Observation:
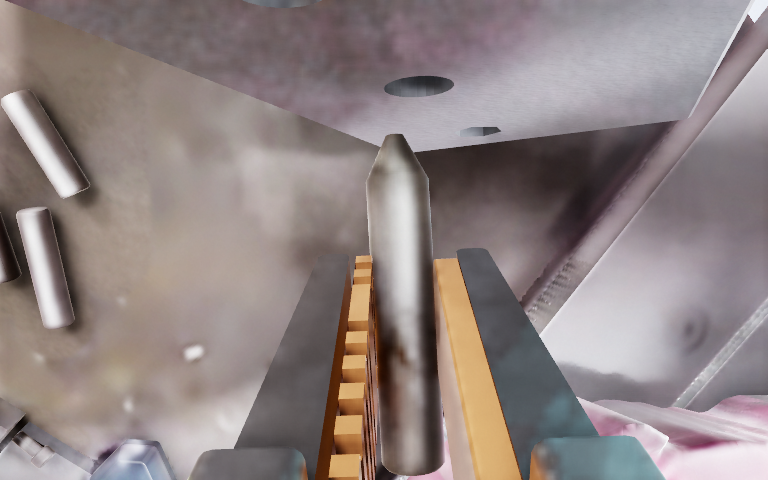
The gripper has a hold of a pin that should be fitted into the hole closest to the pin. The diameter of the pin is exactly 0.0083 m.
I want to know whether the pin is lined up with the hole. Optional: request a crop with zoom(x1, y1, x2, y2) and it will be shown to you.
zoom(210, 20, 600, 410)
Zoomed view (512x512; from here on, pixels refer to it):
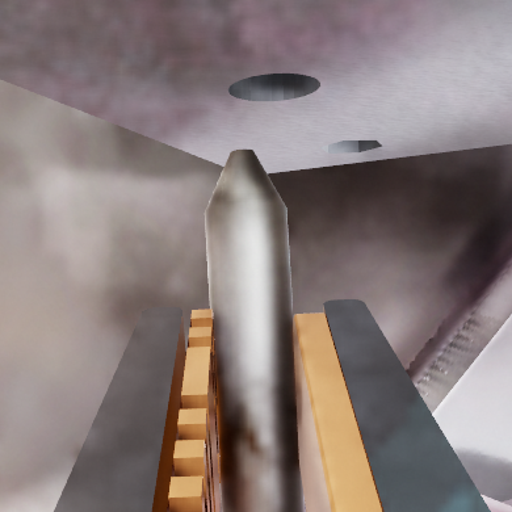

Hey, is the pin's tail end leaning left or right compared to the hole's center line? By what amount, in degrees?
Right, 1 deg

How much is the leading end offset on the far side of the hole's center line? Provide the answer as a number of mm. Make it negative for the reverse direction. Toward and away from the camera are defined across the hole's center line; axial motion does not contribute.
2.2
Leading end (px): (242,151)
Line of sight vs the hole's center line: 73 deg
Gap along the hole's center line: 5.7 mm
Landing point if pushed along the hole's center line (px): (239,96)
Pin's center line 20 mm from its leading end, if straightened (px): (250,347)
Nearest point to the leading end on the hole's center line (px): (276,145)
